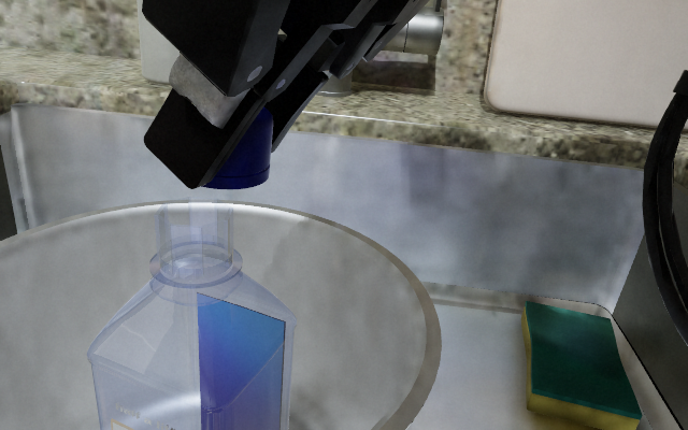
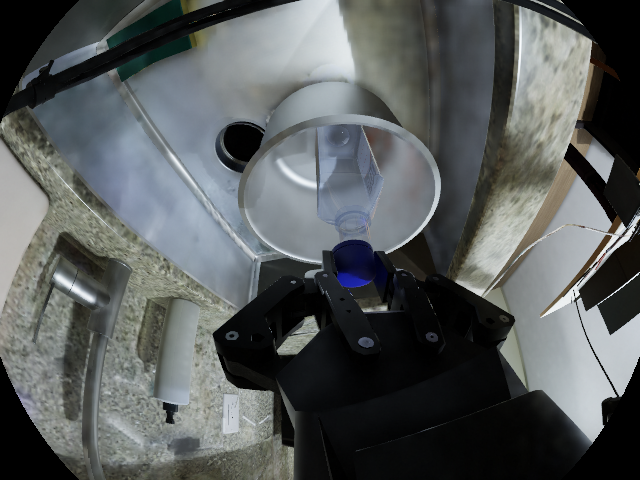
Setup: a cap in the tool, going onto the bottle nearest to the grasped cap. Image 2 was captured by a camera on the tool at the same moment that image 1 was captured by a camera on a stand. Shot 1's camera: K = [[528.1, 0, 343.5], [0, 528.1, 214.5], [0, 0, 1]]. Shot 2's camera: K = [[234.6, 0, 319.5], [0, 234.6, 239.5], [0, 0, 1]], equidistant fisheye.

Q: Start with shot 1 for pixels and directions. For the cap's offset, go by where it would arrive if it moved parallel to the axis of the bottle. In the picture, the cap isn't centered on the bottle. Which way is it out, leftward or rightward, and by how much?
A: Rightward, 9.1 mm

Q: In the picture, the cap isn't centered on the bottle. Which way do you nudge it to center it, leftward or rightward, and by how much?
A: Leftward, 9.1 mm

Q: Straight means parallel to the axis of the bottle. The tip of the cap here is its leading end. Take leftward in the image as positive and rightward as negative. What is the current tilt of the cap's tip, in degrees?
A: 3°
